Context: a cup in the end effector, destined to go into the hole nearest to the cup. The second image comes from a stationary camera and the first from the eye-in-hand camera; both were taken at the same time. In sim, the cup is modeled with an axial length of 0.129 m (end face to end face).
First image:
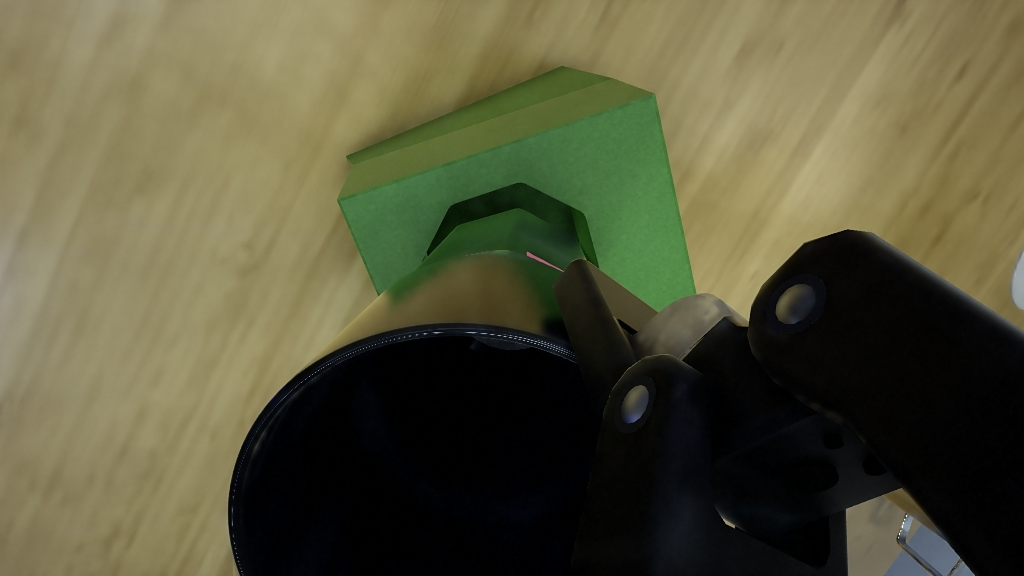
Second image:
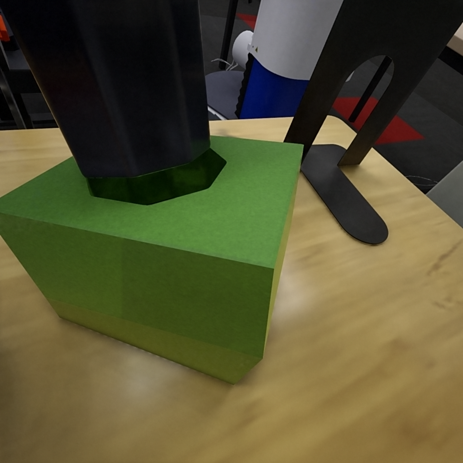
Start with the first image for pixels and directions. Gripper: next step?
Tilt the cup's rear end 8° right and 7° away from the camera, pivoting on its leading end. Move the cup 1.7 mm right and 3.1 mm towards the camera. Then guide it straight in.
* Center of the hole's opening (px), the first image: (512, 272)
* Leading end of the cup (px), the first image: (511, 287)
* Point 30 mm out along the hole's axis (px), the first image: (523, 308)
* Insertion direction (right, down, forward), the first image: [-0.12, -0.38, 0.92]
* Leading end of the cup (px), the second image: (147, 157)
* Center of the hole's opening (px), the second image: (156, 166)
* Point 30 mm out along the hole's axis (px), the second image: (142, 93)
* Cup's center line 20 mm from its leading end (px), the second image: (133, 107)
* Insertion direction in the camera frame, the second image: [0.01, 0.77, 0.64]
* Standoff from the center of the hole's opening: 5.2 mm
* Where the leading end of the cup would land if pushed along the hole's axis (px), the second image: (149, 168)
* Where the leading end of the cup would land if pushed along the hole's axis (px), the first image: (509, 281)
